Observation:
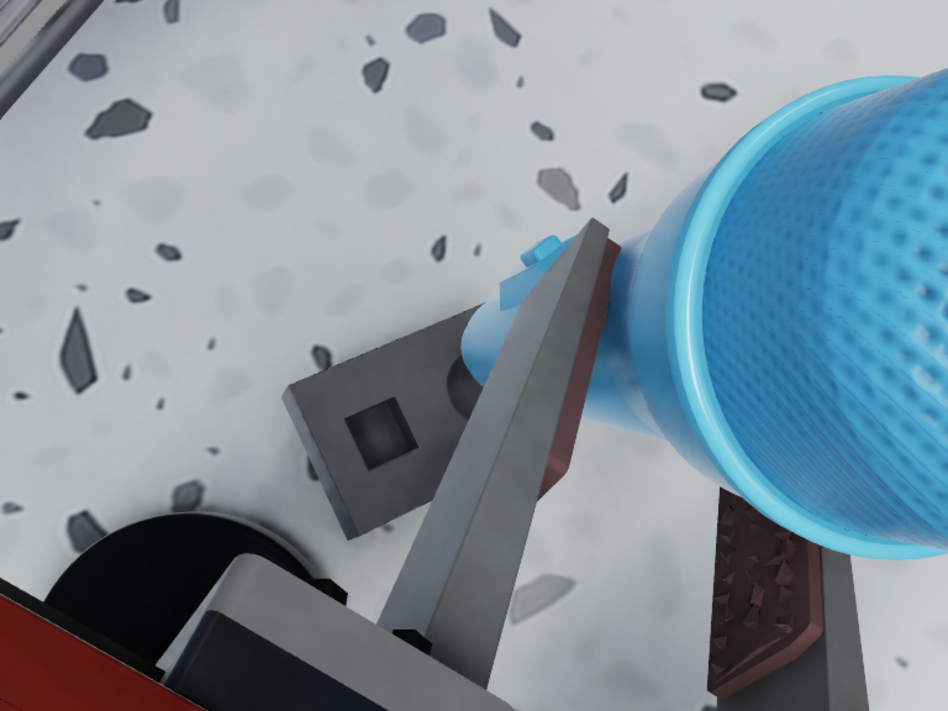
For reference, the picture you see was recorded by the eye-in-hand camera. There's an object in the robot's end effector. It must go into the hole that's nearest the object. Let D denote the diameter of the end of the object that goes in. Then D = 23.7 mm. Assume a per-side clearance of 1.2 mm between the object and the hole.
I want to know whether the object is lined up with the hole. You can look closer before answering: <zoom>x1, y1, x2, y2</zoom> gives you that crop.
<zoom>340, 280, 530, 470</zoom>
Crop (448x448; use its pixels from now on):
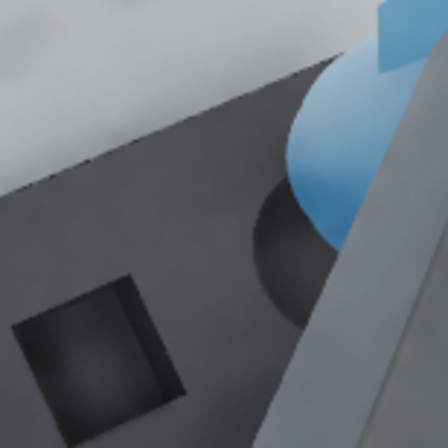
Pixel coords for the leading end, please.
[372, 158]
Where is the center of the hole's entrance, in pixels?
[340, 250]
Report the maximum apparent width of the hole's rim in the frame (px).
183 px
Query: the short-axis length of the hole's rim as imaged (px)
169 px
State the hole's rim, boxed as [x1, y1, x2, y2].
[253, 161, 426, 340]
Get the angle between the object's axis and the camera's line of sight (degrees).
12 degrees
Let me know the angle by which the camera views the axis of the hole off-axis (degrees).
22 degrees
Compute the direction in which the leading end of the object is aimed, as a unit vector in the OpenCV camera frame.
[-0.19, 0.01, 0.98]
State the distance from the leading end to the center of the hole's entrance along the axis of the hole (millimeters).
39.3 mm
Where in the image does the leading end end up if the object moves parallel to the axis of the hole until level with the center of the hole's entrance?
[283, 225]
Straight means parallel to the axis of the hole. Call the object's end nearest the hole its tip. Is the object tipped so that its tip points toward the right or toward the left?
Its tip points toward the right.
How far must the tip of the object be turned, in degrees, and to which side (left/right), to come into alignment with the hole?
6 degrees, left
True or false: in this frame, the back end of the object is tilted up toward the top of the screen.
False
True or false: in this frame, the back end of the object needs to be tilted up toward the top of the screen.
True
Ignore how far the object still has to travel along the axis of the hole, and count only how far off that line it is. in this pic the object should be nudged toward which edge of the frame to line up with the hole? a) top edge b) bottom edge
b
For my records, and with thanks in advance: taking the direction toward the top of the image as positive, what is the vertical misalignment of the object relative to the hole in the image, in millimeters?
+3.1 mm
